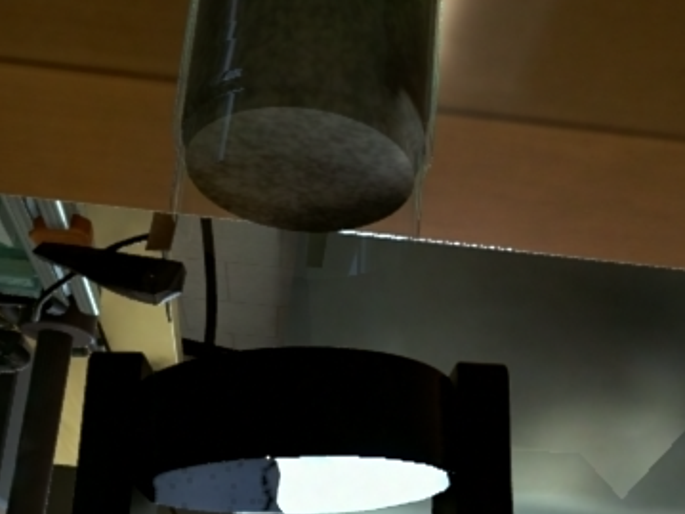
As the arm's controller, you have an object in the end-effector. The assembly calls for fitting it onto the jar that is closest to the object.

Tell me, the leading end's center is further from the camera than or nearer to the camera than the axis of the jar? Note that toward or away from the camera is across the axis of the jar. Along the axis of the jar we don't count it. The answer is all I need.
Nearer
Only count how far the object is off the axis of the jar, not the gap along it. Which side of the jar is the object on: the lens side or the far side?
the lens side
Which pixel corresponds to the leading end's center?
[293, 398]
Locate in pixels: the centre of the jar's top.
[299, 177]
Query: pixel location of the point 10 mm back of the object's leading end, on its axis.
[295, 468]
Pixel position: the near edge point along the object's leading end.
[300, 344]
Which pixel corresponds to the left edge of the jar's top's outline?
[184, 165]
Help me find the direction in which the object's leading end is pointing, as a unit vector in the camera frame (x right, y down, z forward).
[-0.03, -0.96, 0.26]
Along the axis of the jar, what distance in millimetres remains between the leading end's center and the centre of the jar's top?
38.7 mm
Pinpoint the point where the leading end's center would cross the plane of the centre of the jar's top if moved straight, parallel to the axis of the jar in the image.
[317, 156]
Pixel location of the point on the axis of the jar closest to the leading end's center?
[275, 409]
